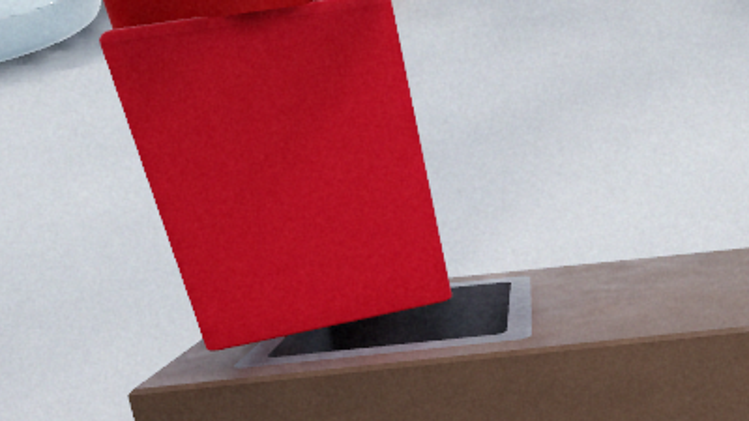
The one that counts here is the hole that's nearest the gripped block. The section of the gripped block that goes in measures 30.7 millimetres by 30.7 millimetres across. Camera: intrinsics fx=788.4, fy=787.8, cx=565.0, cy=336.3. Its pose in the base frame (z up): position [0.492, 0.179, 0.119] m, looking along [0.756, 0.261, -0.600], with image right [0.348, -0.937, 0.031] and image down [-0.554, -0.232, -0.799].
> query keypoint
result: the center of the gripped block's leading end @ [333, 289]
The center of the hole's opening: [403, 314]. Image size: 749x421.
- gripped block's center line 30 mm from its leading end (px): [275, 70]
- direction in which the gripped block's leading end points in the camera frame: [0.13, 0.91, 0.40]
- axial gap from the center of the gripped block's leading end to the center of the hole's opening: 5.5 mm
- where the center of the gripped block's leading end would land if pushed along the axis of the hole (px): [340, 326]
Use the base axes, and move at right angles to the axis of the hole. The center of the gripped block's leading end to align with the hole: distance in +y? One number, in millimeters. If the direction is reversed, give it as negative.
-6.8
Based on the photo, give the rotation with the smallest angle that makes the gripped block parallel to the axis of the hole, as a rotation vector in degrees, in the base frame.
[0, 7, -2]
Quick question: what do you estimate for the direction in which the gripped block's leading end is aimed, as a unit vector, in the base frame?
[-0.16, -0.23, -0.96]
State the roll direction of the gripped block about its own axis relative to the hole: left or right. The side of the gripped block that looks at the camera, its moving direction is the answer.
right
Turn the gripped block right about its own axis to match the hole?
no
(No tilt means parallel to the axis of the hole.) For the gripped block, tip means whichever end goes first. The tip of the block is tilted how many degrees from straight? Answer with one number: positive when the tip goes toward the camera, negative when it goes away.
-6°
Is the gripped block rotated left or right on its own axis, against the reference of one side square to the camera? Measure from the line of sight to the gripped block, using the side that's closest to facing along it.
left
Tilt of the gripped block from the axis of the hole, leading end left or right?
right
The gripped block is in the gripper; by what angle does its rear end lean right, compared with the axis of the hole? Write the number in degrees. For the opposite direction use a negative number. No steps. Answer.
-4
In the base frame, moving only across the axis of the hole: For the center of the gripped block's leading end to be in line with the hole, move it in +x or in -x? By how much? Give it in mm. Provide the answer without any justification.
+x, 6.2 mm
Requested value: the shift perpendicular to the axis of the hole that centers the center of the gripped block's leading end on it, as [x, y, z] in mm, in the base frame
[6.2, -6.8, -0.2]
